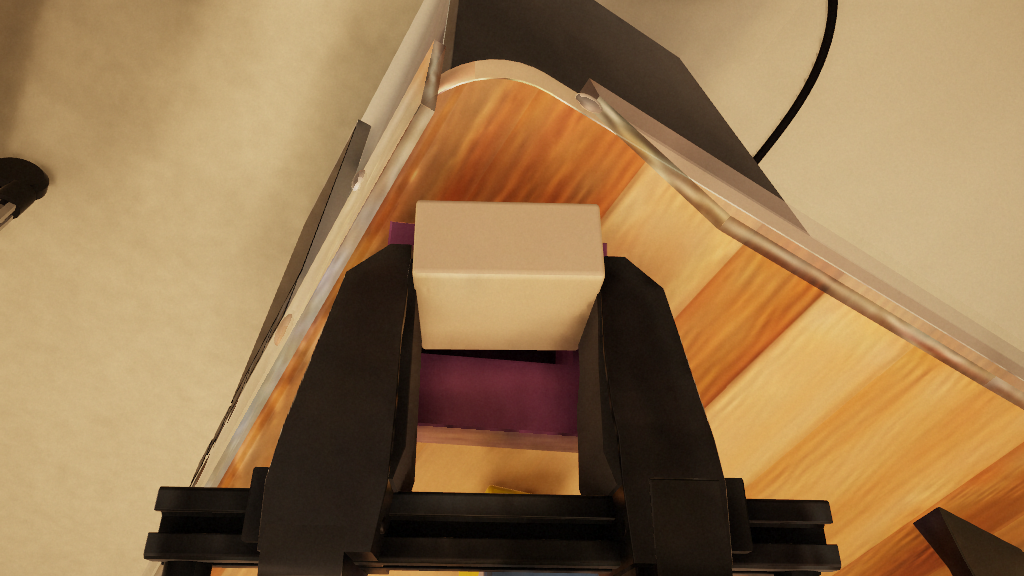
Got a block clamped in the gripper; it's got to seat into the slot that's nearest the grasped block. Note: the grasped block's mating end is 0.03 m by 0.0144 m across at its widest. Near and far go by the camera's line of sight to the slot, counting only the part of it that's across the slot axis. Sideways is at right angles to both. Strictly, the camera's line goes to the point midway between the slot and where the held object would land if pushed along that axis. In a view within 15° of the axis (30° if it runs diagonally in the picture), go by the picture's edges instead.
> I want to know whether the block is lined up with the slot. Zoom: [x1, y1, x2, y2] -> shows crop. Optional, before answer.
[330, 140, 650, 460]
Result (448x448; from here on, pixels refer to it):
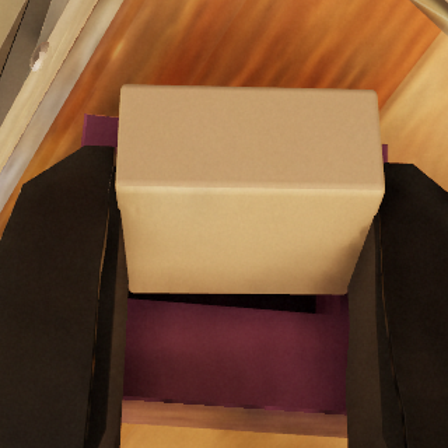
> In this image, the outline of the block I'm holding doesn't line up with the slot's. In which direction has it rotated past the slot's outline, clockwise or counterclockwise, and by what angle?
Counterclockwise, 3°.
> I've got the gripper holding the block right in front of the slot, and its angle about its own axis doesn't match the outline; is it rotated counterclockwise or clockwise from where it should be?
It's rotated 3° counterclockwise from where it should be.
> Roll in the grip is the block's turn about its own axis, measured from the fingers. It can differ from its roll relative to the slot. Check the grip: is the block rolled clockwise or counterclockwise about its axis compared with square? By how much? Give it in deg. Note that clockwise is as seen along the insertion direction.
counterclockwise, 1°
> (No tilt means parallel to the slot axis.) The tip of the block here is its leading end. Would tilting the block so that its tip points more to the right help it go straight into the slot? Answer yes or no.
no
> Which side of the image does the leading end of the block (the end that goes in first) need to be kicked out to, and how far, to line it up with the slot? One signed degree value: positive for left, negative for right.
6°
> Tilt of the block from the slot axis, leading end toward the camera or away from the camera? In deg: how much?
toward, 5°
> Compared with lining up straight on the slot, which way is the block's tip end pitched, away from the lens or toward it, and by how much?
Toward the lens, 5°
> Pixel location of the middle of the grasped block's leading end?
(238, 249)
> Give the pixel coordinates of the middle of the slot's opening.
(235, 255)
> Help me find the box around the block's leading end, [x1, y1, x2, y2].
[128, 202, 347, 297]
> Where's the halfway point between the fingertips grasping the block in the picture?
(244, 201)
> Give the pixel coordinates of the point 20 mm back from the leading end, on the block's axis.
(246, 181)
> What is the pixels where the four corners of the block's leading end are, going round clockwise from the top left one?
(132, 202), (341, 205), (347, 297), (128, 295)
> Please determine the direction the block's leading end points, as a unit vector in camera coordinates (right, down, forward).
[-0.06, 0.45, 0.89]
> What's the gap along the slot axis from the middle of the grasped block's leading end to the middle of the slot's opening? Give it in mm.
2.7 mm
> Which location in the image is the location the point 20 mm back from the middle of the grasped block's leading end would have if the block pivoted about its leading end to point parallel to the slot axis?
(258, 199)
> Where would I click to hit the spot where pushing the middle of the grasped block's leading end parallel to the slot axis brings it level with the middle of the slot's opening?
(236, 254)
